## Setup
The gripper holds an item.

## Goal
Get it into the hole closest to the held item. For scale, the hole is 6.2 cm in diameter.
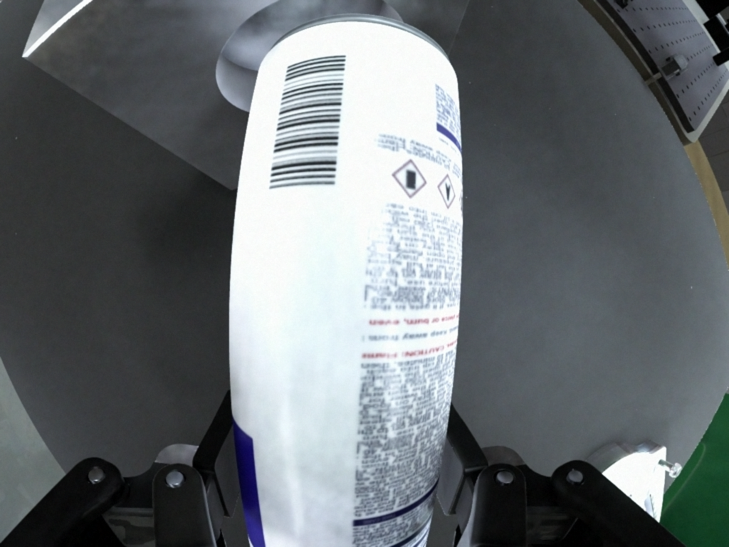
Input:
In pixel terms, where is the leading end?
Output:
[357, 77]
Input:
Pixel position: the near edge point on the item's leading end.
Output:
[342, 12]
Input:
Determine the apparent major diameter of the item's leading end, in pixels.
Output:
188 px
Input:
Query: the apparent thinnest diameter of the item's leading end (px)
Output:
107 px
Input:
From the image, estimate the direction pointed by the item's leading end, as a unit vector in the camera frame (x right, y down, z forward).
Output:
[0.05, -1.00, 0.02]
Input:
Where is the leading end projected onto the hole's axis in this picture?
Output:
[321, 86]
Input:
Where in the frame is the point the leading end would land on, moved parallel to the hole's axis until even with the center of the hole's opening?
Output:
[349, 55]
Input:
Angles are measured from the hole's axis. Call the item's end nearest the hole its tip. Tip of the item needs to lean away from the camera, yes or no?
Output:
No
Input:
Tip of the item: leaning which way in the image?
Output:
Right
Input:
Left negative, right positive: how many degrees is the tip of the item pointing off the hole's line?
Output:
20°
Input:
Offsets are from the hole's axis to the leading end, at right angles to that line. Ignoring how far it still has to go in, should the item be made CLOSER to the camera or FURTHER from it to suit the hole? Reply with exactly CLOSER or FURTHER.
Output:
CLOSER
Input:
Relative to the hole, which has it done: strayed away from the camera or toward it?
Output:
away
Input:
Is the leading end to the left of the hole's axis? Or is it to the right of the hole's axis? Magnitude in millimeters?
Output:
Right, 11.5 mm
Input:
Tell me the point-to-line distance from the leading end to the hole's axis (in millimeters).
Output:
11.6 mm
